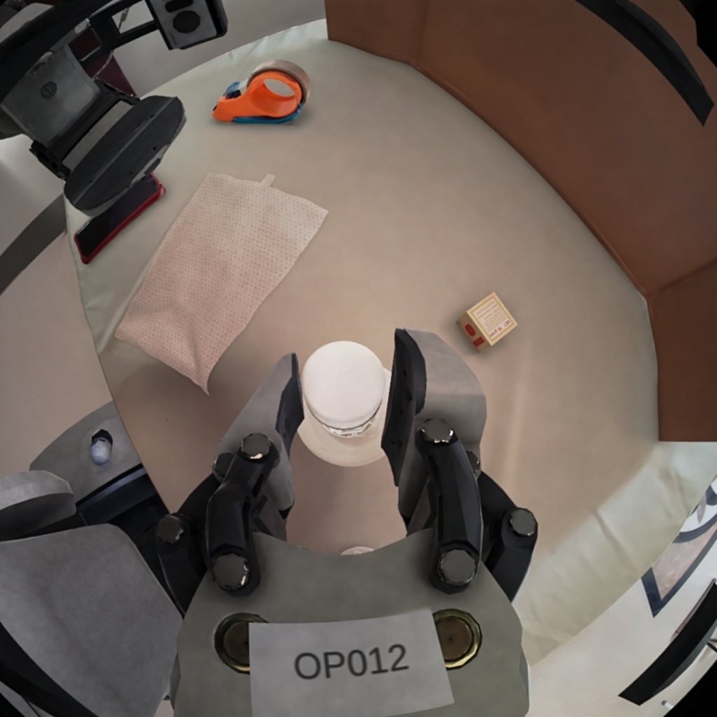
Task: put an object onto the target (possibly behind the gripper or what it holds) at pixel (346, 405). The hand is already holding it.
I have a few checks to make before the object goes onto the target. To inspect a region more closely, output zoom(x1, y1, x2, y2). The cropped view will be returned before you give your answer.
zoom(260, 320, 410, 470)
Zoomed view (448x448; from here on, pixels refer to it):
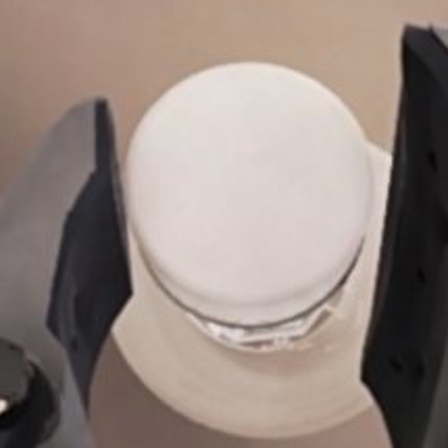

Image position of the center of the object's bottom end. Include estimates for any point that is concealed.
(250, 214)

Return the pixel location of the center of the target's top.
(258, 254)

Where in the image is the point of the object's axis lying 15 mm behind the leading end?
(247, 189)

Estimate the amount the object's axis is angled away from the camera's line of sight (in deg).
12

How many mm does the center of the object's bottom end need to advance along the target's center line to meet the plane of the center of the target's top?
Unclear when looking along the axis: about 0 to 10 mm. A side view would help.

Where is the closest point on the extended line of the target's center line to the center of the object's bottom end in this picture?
(257, 252)

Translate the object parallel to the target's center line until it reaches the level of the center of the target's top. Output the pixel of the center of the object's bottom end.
(251, 218)

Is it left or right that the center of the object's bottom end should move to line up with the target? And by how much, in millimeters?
1 mm right

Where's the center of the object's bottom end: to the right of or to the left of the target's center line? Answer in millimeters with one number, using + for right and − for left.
-1

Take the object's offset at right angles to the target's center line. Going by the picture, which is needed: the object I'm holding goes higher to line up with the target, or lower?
lower

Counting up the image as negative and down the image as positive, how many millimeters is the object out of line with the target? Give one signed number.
-5 mm

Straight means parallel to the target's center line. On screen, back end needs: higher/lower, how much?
Lower, 8°

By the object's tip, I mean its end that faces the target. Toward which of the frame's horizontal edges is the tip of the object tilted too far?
Toward the bottom edge

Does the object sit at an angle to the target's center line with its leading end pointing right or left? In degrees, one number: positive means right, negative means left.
0
